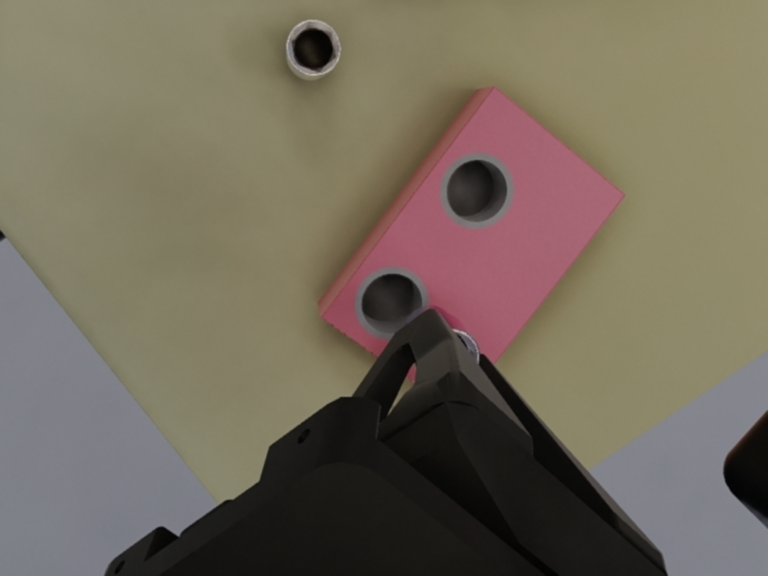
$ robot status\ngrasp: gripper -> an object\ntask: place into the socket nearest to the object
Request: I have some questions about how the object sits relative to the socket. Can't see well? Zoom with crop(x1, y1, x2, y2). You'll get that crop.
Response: crop(310, 200, 540, 430)
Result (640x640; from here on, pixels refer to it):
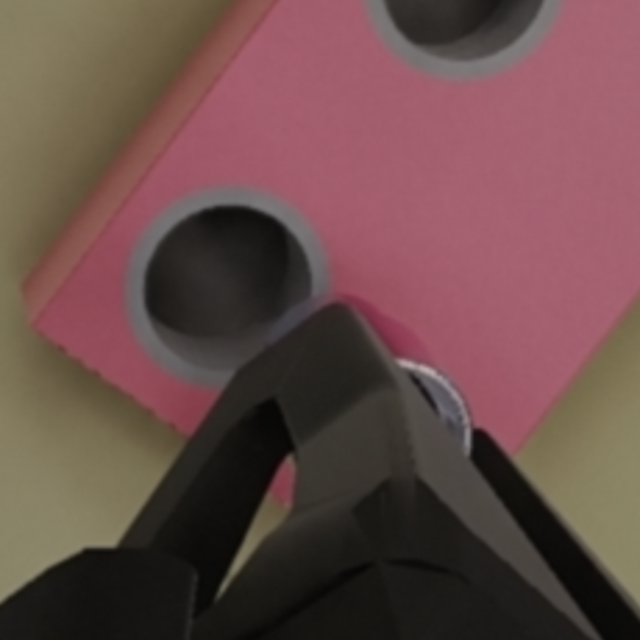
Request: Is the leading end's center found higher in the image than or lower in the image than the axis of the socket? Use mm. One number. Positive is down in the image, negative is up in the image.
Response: 6
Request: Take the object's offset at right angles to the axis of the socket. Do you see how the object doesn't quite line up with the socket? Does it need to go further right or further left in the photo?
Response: It needs to go further left.
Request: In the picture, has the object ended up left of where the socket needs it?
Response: No
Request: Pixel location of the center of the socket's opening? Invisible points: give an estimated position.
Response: (228,288)
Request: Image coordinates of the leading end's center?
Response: (329,356)
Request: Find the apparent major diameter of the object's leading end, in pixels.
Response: 136
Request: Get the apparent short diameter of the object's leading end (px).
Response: 125
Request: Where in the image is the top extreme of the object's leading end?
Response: (332,292)
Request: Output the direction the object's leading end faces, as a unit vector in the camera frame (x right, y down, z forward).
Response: [-0.15, -0.29, 0.95]
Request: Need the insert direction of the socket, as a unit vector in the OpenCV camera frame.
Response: [-0.13, -0.20, 0.97]
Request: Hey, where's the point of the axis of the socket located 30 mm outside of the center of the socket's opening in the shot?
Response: (273,358)
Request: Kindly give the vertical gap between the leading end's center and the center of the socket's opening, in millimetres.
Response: 6
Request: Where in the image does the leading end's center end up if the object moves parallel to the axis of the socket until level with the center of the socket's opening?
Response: (319,343)
